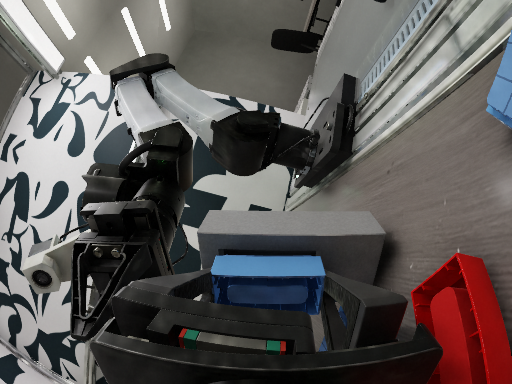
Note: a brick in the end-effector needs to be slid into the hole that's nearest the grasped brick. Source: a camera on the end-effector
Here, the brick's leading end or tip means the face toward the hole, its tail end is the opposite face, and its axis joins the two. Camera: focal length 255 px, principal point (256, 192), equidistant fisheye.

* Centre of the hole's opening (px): (268, 271)
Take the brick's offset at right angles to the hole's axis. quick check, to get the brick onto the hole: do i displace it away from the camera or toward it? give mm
away from the camera, 2 mm
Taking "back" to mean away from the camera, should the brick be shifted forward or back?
back
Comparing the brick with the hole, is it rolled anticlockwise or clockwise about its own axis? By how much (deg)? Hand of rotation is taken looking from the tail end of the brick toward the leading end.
0°
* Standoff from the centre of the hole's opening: 4 mm
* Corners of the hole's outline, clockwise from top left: (218, 248), (320, 250), (315, 289), (222, 287)
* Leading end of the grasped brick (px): (268, 271)
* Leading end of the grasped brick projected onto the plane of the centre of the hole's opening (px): (268, 268)
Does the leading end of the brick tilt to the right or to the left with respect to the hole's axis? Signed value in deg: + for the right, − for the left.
-1
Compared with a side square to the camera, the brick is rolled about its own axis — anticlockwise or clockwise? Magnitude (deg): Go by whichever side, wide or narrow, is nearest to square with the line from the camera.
Anticlockwise, 1°
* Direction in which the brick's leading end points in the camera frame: [0.06, -0.33, 0.94]
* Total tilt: 1°
